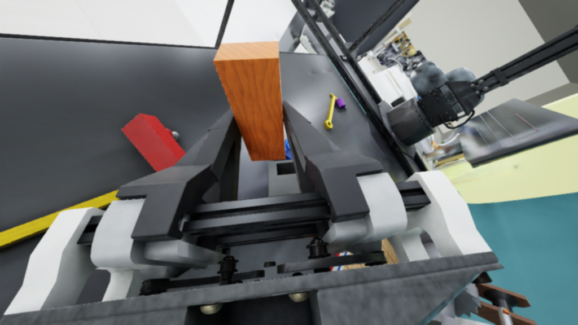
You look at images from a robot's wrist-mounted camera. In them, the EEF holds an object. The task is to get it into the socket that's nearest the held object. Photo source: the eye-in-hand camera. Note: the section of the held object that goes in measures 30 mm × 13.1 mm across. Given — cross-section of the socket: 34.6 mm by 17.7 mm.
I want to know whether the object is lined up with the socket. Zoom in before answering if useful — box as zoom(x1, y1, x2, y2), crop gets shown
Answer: zoom(160, 0, 430, 270)
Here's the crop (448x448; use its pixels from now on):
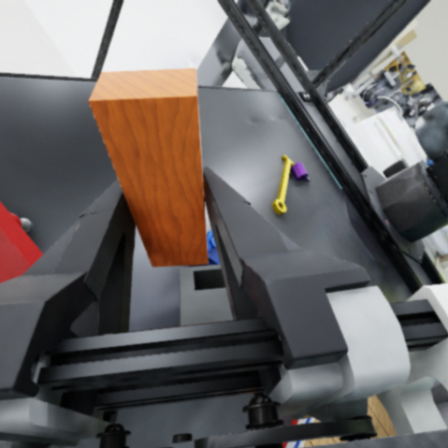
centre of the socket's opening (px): (218, 278)
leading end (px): (180, 259)
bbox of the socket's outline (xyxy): [193, 266, 245, 290]
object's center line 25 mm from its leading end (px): (174, 227)
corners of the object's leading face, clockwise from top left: (153, 253), (207, 250), (208, 265), (152, 268)
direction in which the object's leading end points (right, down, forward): [0.02, 0.57, 0.82]
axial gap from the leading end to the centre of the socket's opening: 37 mm
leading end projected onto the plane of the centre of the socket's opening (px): (187, 300)

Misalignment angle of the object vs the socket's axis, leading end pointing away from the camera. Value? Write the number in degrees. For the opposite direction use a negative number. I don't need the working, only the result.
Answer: +9

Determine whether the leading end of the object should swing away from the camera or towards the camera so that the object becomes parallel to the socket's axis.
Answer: towards

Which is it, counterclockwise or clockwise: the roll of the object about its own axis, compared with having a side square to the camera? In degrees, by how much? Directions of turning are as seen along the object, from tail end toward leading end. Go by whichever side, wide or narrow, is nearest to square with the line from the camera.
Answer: 10° clockwise

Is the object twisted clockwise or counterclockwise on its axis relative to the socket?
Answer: clockwise

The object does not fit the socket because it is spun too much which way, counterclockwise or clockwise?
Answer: clockwise

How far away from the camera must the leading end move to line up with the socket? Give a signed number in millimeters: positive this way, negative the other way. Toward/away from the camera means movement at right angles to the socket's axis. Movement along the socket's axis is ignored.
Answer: +16

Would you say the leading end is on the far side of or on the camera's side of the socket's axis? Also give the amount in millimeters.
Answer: 16 mm to the camera's side
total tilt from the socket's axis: 9°
